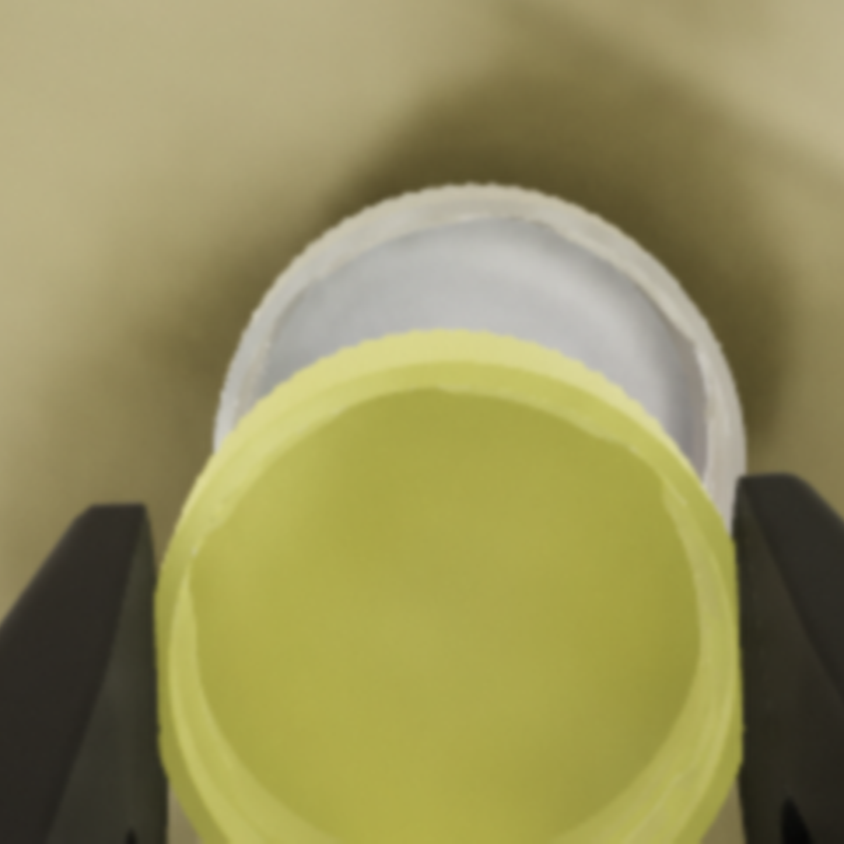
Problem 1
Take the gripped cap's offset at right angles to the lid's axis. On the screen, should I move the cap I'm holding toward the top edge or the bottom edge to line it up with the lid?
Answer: bottom

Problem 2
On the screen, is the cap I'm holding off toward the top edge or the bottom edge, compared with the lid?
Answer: top

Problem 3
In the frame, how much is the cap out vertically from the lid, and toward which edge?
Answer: 4 mm, toward the top edge

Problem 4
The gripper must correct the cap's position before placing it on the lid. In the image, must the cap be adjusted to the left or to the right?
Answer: To the right
